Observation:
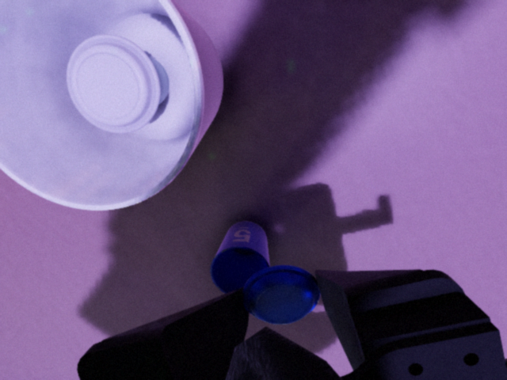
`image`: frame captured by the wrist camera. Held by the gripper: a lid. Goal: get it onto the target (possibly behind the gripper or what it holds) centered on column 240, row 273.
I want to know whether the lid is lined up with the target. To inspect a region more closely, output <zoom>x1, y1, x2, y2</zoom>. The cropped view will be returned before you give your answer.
<zoom>120, 120, 380, 380</zoom>
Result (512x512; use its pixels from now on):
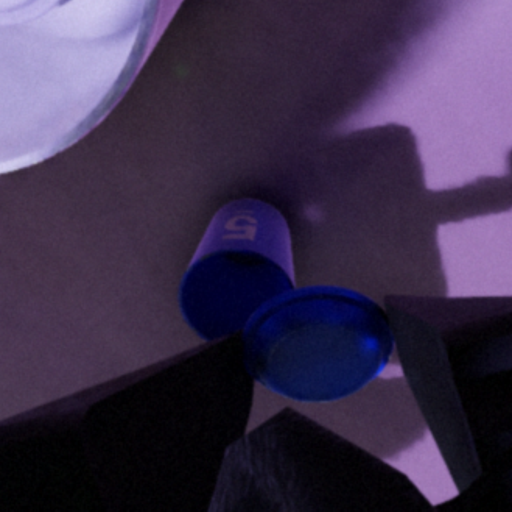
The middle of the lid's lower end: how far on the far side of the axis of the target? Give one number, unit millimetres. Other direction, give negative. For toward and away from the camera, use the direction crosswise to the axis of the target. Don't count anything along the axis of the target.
+5.1
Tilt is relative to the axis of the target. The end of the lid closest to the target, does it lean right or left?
It leans left.
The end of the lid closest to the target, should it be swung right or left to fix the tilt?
It should be swung right.
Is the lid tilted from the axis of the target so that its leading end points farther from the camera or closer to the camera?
closer
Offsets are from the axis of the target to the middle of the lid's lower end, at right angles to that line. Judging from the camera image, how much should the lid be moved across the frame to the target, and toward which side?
20.9 mm toward the left
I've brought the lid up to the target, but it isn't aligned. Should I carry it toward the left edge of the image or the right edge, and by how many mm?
The left edge, 20.9 mm
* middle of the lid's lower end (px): (316, 340)
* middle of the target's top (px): (237, 301)
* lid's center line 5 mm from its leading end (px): (318, 356)
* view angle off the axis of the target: 35 deg
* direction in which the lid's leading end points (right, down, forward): [-0.03, -0.49, 0.87]
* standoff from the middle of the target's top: 6.1 mm
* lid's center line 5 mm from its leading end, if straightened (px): (316, 353)
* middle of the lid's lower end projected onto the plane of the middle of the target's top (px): (316, 325)
